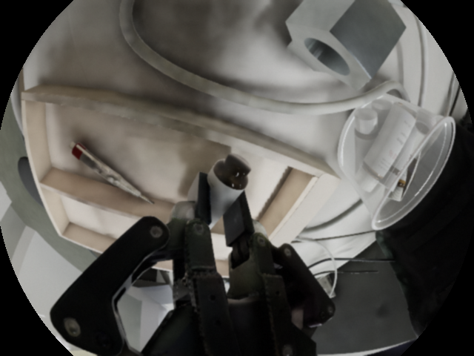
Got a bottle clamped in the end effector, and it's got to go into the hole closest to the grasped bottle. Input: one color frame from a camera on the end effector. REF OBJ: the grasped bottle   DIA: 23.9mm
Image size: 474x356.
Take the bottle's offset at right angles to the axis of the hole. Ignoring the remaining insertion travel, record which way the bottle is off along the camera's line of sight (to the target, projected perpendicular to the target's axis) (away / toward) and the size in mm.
Away, 5.8 mm
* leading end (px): (240, 162)
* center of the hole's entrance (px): (326, 56)
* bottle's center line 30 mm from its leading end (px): (216, 195)
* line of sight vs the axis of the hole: 69°
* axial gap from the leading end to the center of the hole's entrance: 73.3 mm
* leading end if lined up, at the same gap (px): (240, 167)
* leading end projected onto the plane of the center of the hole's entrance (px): (320, 57)
